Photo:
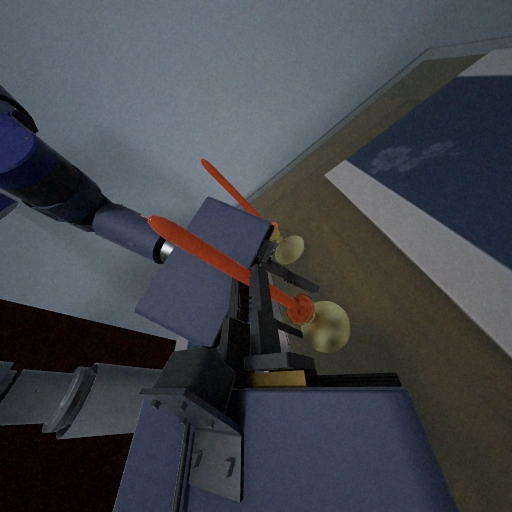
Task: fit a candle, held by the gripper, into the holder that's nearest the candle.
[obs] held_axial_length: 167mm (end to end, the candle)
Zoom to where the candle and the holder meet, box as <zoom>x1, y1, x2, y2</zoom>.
<zoom>230, 260, 330, 360</zoom>
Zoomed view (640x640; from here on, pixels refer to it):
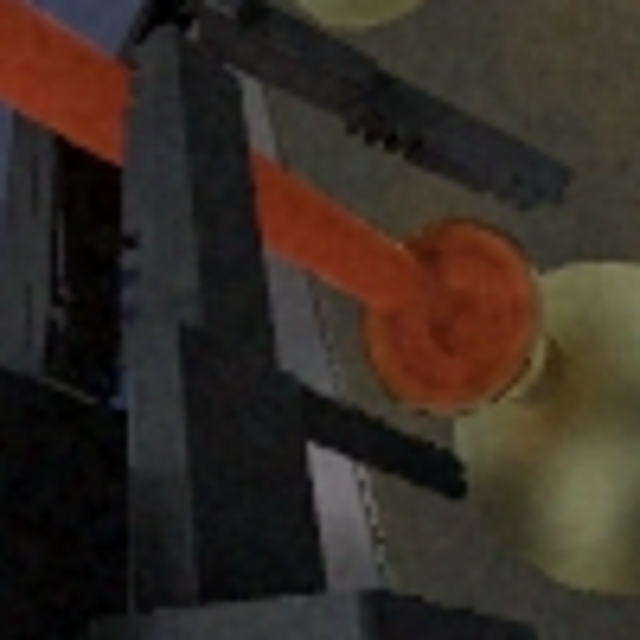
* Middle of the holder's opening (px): (445, 312)
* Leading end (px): (391, 278)
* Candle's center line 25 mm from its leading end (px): (326, 239)
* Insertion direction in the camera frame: [0.63, 0.50, 0.60]
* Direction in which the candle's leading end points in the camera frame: [0.56, 0.44, 0.70]
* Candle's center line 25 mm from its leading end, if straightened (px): (314, 227)
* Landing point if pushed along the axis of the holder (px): (410, 291)
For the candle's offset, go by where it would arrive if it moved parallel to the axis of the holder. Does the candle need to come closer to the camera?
Yes.
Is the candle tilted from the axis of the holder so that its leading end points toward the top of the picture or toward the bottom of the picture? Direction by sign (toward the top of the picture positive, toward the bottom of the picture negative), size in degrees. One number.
+1
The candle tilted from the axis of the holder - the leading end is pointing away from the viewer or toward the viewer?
Away
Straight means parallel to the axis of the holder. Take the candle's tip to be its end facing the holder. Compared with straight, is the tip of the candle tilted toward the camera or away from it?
The tip is tilted 8° away from the camera.
